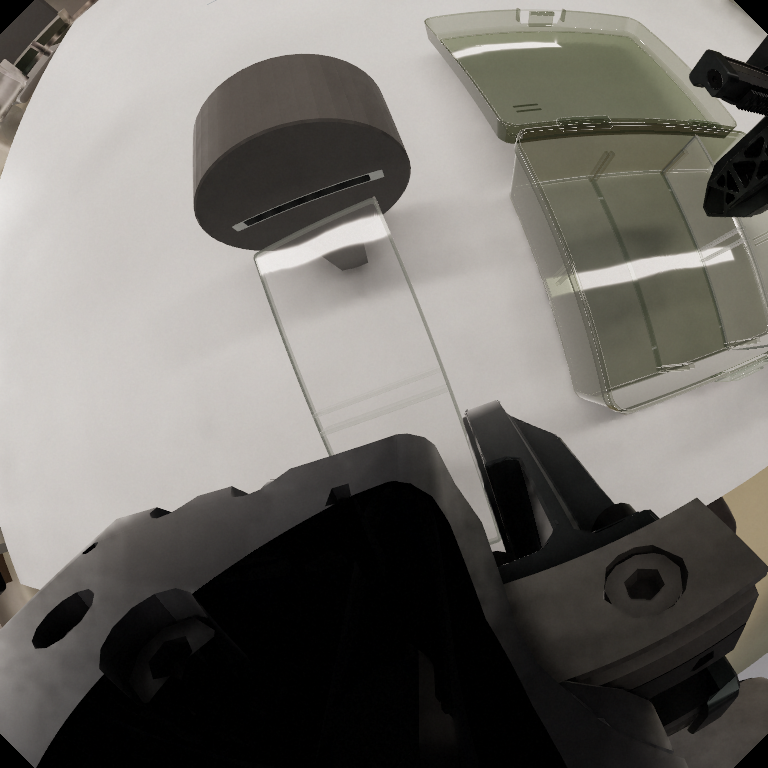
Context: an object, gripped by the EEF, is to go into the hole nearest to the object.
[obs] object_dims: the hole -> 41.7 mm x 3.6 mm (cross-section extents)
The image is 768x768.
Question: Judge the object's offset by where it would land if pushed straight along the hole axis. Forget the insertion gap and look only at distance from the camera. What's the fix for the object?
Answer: Move it away from the camera.

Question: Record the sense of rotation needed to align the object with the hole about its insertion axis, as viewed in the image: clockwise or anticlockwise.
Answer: clockwise

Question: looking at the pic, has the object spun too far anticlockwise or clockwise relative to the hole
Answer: anticlockwise

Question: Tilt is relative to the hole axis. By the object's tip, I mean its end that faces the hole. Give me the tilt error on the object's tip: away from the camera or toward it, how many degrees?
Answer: Toward the camera, 7°

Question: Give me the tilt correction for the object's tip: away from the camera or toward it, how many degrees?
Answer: Away from the camera, 7°

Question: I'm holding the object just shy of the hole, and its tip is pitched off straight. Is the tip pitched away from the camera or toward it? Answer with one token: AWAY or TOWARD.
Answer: TOWARD

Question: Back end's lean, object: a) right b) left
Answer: a

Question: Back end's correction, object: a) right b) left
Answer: b
